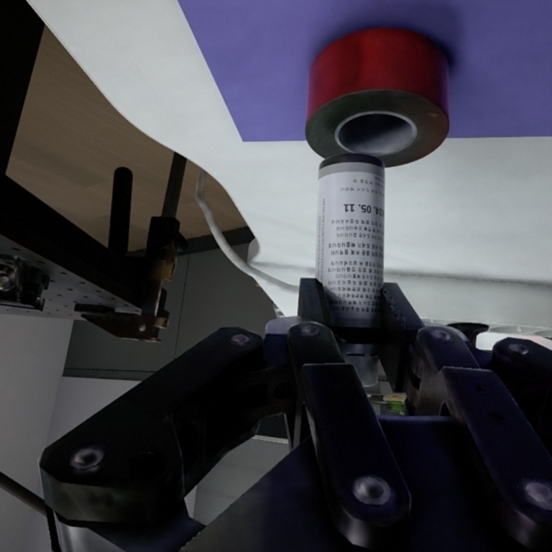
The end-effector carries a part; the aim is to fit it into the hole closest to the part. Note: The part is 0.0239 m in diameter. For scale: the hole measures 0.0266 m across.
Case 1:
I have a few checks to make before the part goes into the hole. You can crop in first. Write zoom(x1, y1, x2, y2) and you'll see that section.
zoom(200, 40, 540, 380)
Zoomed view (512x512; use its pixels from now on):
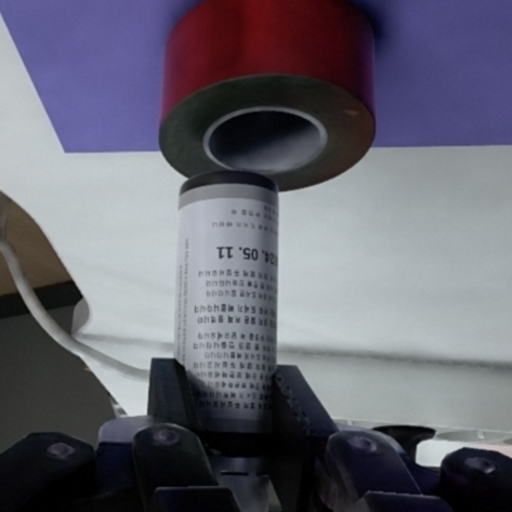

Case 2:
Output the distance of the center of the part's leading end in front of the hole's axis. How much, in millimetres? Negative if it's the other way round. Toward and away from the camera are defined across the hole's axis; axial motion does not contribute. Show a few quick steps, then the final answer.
Leading end at (228, 185), hole at (264, 143)
Gap along the axis ≈ 12.4 mm
Pushed straight in, it lands at (230, 139)
Its miss has a component of 3.9 px toward the viewer
Scale that way ≈ 2.27 px/mm
Offset = 3.9 / 2.27 = 1.7 mm
=> 1.7

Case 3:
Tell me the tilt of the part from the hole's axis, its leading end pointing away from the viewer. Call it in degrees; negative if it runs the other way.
-9

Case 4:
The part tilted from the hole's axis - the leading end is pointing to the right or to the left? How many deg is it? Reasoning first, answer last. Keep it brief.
Leading end at (228, 185)
50 mm back along its center line: (223, 393)
If it were straight, that would be at (218, 387)
The difference has a component of 4.8 px to the right
At about 4.44 px/mm, that's 4.8 / 4.44 = 1.1 mm
Its tail end leans asin(1.1 / 50) = 1° that way, so its leading end points to the left
=> left, 1 degree

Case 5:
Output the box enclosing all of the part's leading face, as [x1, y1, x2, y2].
[179, 167, 278, 201]

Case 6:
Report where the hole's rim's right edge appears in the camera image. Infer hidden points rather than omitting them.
(320, 143)

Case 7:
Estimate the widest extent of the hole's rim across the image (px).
112 px

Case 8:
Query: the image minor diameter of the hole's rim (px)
60 px

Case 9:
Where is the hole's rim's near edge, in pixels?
(266, 110)

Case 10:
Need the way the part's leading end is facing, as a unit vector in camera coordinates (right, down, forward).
[0.04, -0.99, 0.11]
